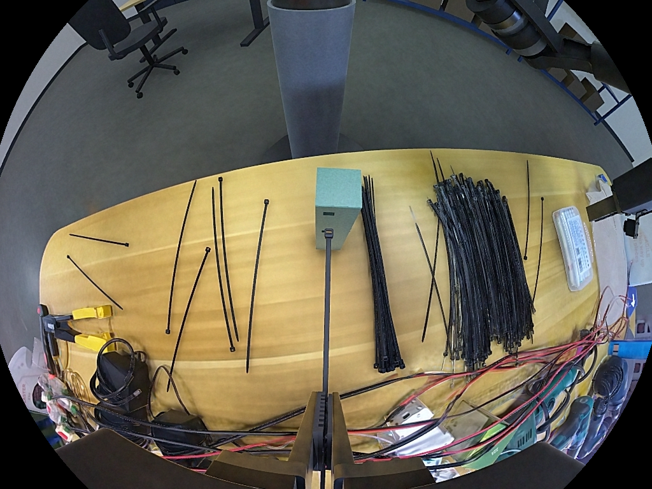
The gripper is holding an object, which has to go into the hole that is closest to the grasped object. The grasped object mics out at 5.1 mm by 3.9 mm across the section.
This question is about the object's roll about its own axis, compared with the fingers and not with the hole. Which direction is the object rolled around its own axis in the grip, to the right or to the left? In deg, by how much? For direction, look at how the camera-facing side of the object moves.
Unclear from this view: probably between 30 degrees left and 23 degrees right. I'd look again from closer, or from another side.
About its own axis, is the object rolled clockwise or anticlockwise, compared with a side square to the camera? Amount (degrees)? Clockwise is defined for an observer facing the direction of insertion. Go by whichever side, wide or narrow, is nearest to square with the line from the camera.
Can't tell exactly from this view: probably between 29 degrees clockwise and 24 degrees anticlockwise. I'd look again from closer, or from another side.
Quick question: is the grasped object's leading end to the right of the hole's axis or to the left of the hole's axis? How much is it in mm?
0 mm
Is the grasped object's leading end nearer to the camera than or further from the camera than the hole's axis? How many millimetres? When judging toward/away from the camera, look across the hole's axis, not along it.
7 mm nearer
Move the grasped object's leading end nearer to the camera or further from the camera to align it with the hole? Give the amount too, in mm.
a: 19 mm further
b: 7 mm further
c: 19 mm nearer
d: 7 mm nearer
b
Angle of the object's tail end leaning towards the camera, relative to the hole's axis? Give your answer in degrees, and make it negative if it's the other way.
+6
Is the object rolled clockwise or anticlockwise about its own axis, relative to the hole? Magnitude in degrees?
Hard to tell from this view: somewhere between 15 degrees clockwise and 38 degrees anticlockwise. I'd look again from closer, or from another side.
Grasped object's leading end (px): [328, 229]
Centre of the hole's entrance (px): [328, 213]
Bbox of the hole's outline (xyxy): [322, 211, 334, 215]
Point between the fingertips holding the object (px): [324, 409]
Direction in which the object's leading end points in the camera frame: [0.02, -0.95, 0.32]
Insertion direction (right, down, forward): [0.03, -0.98, 0.22]
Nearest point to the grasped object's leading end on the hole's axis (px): [328, 232]
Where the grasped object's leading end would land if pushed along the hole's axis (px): [329, 209]
